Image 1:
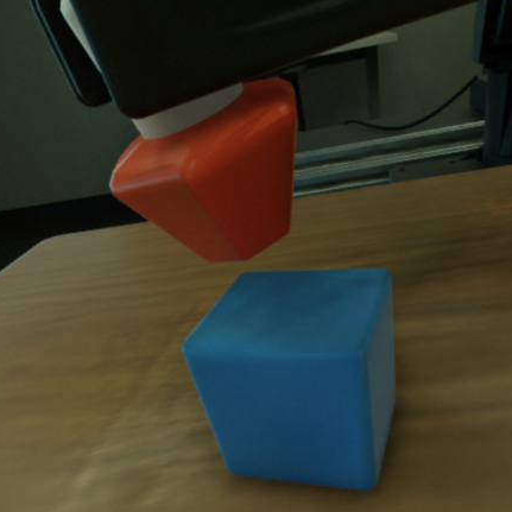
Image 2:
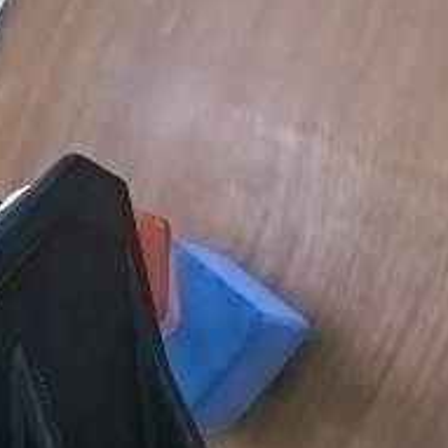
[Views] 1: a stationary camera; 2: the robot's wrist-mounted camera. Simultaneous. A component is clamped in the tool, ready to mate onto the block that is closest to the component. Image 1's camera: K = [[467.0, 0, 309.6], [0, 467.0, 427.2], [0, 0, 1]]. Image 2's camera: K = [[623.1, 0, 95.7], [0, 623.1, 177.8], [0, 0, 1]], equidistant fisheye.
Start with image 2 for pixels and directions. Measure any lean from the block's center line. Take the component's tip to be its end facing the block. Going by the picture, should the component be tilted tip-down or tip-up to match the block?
tip-up
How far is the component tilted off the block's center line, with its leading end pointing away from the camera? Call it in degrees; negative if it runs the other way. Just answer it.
-4
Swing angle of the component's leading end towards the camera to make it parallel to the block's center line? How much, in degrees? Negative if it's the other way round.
-4
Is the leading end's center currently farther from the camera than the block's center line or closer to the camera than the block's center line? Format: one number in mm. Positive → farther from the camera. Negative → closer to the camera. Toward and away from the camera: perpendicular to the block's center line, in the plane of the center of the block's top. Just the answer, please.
-2
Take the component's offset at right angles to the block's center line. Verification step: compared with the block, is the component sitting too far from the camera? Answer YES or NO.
NO
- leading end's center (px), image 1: [249, 237]
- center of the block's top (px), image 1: [289, 302]
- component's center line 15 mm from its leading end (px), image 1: [203, 135]
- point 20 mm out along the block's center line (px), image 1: [264, 172]
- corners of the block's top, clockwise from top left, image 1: [240, 269], [392, 264], [362, 349], [172, 345]
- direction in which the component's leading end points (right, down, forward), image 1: [0.33, 0.63, 0.71]
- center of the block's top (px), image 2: [163, 334]
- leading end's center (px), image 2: [146, 309]
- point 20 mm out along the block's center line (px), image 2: [102, 326]
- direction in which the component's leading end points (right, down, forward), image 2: [0.59, 0.46, 0.66]
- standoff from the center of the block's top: 11 mm
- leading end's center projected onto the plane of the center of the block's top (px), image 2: [176, 315]
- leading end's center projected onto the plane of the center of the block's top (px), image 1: [264, 302]
